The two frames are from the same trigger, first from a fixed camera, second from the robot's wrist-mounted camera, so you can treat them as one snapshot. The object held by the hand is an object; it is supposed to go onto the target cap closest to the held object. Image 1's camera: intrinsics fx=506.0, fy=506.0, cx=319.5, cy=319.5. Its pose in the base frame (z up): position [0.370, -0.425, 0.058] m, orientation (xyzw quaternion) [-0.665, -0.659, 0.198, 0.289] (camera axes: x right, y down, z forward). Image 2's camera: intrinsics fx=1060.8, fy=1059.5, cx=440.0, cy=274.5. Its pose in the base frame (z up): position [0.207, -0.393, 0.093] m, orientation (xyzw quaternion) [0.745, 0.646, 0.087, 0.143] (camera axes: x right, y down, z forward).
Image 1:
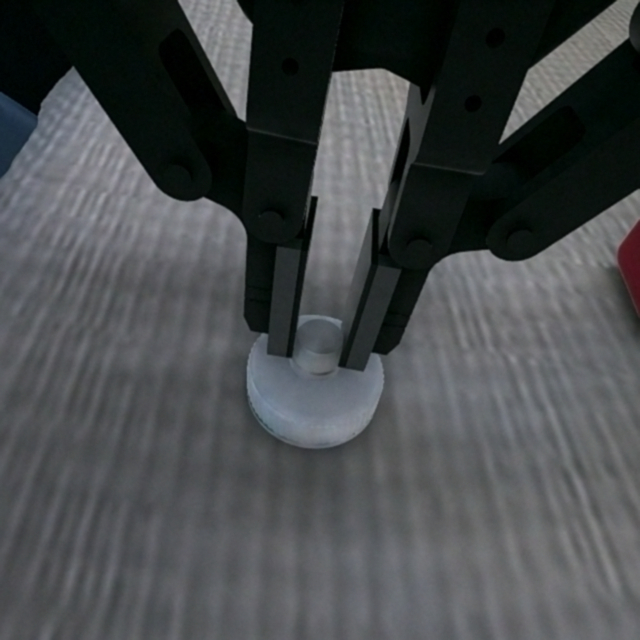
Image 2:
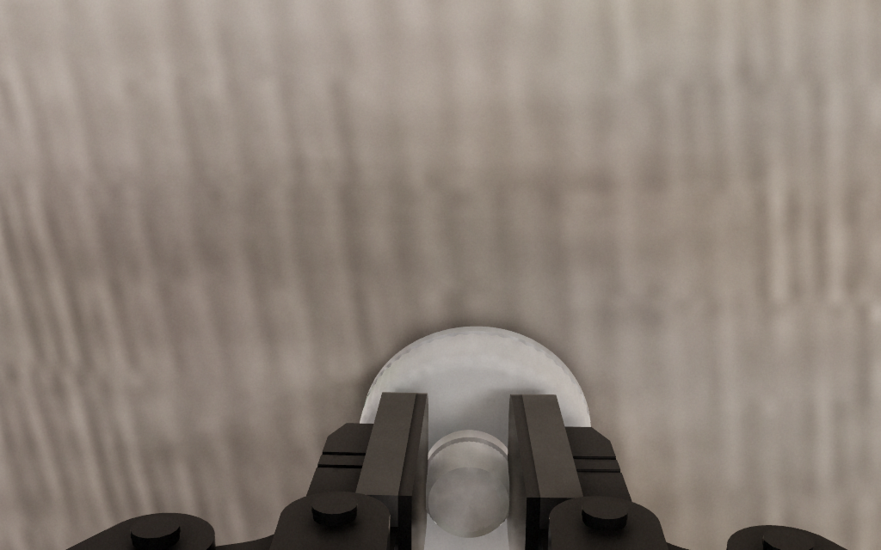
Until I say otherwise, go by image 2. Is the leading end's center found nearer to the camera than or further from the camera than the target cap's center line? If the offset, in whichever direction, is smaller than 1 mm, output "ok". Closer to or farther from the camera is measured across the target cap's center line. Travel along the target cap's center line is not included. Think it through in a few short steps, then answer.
Image 2: leading end at [469, 470], target cap at [473, 467]
Image 1: leading end at [315, 360], target cap at [317, 363]
Let g be the gap along the axis, d the offset away from image 2's camera, and s the offset to the right in image 2
s ≈ -0.6 mm
In image 2 it looks 0.5 mm out along the axis: 0.49 g + 0.87 d = 0.5
In image 1 it looks 0.8 mm out along the axis: 0.59 g - 0.81 d + 0.01 s = 0.8
Solving: g = 1.2 mm, d = -0.1 mm
Answer: ok
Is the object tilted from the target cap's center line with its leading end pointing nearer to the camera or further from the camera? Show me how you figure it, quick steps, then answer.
Leading end at [469, 470]
10 mm back along its center line: [468, 502]
If it were straight, that would be at [467, 503]
The difference has a component of 1.7 px nearer to the camera
At about 5.91 px/mm, that's 1.7 / 5.91 = 0.3 mm
Its tail end leans asin(0.3 / 10) = 2° that way, so its leading end points further from the camera
Answer: further
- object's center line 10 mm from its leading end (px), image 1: [320, 337]
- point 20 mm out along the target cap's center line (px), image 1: [326, 316]
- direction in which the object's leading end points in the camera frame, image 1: [-0.13, 0.66, 0.74]
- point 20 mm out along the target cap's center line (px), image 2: [469, 538]
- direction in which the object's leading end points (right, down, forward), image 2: [0.04, -0.30, 0.95]
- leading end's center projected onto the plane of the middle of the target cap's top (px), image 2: [469, 466]
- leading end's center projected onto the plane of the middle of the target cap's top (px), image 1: [314, 363]
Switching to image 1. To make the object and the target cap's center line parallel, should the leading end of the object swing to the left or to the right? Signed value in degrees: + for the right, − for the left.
1
